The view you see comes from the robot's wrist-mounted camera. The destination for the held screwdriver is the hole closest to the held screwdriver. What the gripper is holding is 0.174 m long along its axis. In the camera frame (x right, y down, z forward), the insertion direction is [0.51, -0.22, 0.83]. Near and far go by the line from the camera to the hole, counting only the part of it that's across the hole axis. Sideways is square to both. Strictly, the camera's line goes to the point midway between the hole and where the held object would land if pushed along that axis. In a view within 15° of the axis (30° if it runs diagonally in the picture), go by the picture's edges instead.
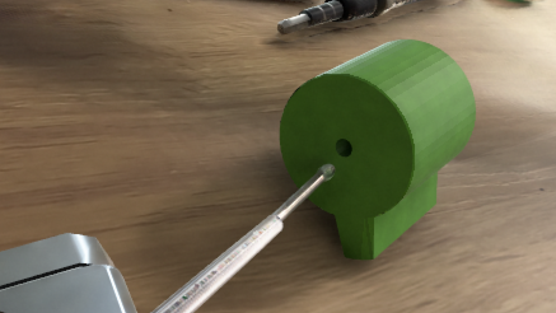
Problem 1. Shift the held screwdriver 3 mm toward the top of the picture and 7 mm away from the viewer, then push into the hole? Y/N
No. That move goes the wrong way. Swing the held screwdriver's rear end 5° toward the top of the picture, pivoting on its leading end. Move the held screwdriver 3 mm toward the top of the picture and 7 mm toward the viewer. Then guide it straight in.
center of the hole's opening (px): (343, 147)
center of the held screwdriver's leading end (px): (330, 168)
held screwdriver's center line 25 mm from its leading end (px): (288, 206)
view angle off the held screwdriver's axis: 34°
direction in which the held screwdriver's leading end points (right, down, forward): [0.46, -0.28, 0.84]
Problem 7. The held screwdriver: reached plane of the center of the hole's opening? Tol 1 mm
yes
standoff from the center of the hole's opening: 0 mm
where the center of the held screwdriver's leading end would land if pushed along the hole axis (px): (330, 168)
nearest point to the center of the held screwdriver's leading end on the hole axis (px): (343, 148)
